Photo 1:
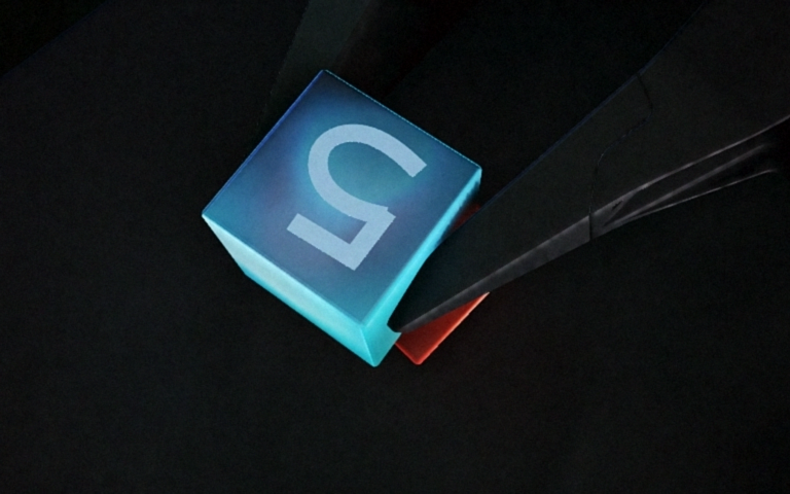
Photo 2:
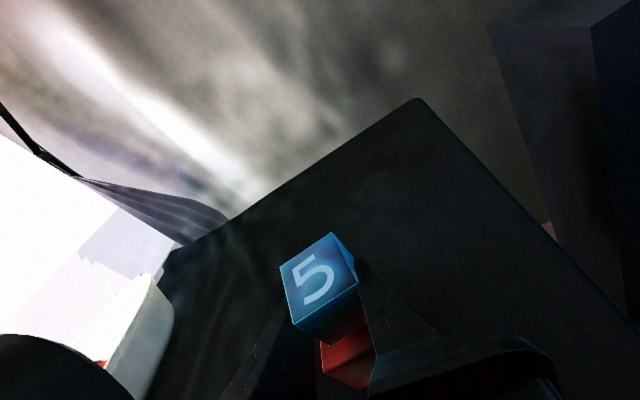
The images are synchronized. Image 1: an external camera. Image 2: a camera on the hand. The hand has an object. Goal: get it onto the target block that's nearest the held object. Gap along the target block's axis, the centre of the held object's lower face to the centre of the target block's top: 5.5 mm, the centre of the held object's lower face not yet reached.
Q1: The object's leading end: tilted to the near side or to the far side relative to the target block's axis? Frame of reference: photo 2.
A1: Far side
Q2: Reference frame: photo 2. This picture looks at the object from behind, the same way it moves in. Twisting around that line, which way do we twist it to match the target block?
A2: Clockwise.
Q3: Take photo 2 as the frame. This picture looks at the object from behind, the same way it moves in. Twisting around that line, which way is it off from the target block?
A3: Counterclockwise.
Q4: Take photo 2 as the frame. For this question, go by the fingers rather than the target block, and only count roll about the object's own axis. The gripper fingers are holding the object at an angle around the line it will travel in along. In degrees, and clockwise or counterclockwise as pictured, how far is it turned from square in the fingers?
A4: 10.8 degrees, counterclockwise
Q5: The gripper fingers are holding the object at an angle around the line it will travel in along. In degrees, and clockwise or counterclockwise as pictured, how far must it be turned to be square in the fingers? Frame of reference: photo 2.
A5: 10.8 degrees, clockwise
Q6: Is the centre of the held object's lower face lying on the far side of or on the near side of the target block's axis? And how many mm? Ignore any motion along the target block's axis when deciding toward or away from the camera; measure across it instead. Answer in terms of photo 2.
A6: Far side, 2.4 mm
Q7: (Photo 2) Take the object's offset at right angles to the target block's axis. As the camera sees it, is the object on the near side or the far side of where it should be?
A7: the far side
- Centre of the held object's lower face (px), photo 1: (358, 254)
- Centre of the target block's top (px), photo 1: (416, 252)
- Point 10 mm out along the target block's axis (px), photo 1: (415, 244)
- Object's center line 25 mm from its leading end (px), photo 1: (344, 202)
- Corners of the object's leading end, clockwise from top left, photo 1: (342, 150), (473, 235), (376, 369), (243, 273)
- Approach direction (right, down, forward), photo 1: [0.03, 0.15, 0.99]
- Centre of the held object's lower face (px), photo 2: (344, 300)
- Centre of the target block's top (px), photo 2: (343, 326)
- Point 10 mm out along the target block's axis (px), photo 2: (330, 318)
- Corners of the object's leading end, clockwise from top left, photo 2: (311, 292), (357, 261), (385, 311), (329, 347)
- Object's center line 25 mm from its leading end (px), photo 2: (319, 278)
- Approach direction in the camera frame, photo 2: [0.62, 0.62, 0.48]
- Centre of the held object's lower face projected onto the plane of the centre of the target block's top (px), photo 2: (351, 305)
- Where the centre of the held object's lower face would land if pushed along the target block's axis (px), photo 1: (361, 258)
